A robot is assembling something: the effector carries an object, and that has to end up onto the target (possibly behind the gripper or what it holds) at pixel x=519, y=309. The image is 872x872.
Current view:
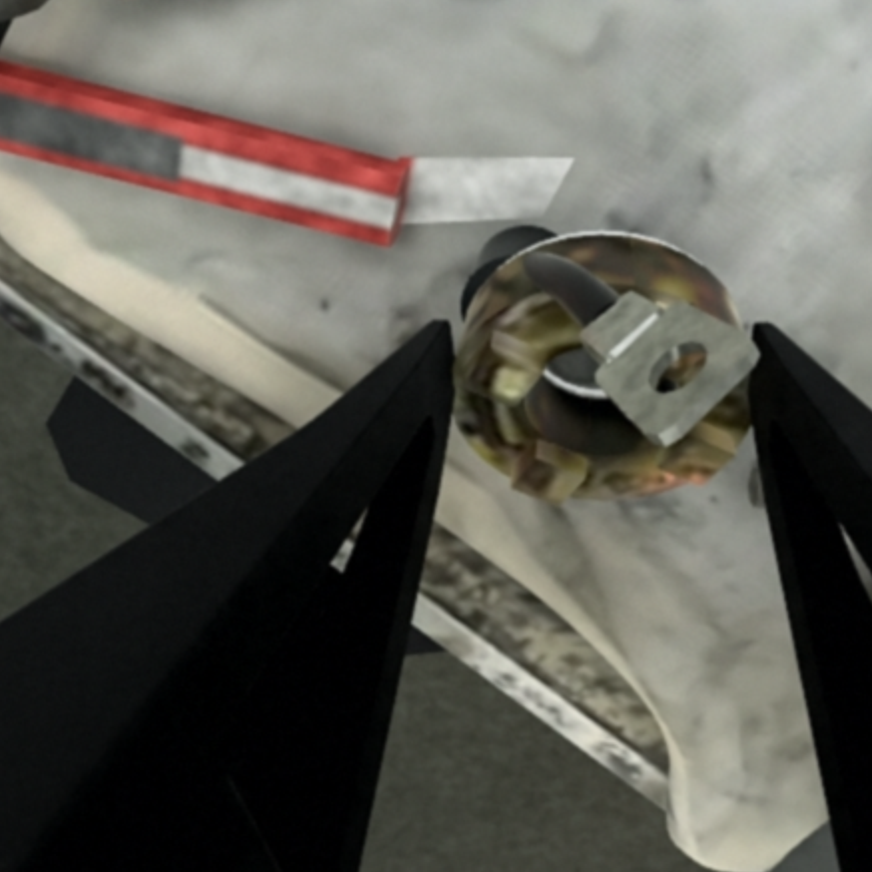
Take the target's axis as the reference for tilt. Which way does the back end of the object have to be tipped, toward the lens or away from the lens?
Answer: Toward the lens
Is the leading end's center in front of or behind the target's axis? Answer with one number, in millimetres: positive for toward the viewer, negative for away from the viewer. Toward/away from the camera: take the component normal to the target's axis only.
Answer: 4
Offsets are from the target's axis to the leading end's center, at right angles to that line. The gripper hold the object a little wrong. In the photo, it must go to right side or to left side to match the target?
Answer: Left side
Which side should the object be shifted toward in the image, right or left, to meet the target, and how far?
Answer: Left, 18 mm
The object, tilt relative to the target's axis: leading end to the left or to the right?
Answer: left
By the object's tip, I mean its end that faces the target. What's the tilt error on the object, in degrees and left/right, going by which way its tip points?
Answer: 1.6° left
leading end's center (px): (602, 339)
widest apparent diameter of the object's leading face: 265 px
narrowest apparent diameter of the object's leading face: 197 px
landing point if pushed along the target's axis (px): (601, 300)
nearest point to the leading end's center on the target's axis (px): (509, 349)
